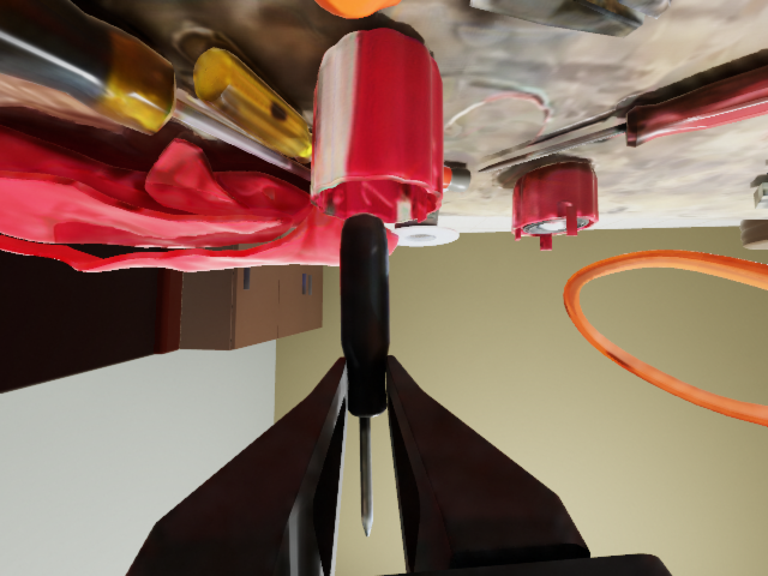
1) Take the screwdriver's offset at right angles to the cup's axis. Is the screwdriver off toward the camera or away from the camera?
away from the camera
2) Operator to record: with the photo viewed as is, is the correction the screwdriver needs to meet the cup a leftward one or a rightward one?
Rightward
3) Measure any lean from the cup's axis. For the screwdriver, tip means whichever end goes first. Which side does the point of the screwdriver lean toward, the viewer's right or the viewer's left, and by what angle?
The viewer's left, 2°
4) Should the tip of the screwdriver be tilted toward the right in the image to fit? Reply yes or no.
yes
